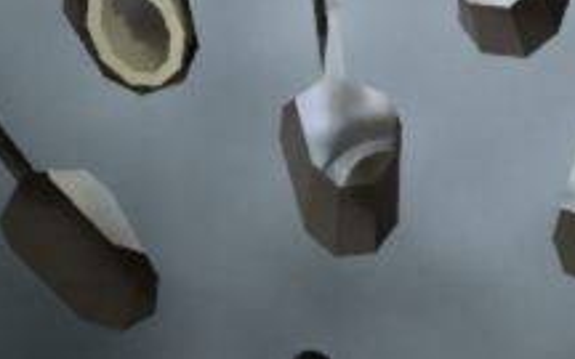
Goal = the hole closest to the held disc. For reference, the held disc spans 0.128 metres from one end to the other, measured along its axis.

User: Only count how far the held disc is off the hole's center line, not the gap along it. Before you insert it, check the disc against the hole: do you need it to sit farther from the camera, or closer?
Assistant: Farther

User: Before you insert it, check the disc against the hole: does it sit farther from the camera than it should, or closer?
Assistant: Closer

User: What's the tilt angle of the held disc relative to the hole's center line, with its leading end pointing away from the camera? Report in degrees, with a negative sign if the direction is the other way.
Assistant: -1

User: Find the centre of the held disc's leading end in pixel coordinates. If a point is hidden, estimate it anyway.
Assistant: (389,192)

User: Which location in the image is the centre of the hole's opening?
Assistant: (390,218)

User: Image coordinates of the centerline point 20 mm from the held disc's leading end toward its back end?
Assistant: (391,257)

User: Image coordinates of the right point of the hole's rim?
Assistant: (478,215)

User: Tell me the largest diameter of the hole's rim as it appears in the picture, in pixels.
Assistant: 175

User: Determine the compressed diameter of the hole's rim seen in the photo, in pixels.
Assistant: 160

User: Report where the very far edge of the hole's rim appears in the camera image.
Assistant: (392,297)

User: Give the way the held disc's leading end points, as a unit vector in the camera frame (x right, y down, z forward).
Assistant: [-0.03, -0.33, 0.94]

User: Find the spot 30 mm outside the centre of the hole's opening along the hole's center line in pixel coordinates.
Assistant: (393,318)

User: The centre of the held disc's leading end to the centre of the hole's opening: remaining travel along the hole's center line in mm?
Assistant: 2.6 mm

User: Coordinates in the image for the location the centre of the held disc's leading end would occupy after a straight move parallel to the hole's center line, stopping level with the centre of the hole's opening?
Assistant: (388,185)
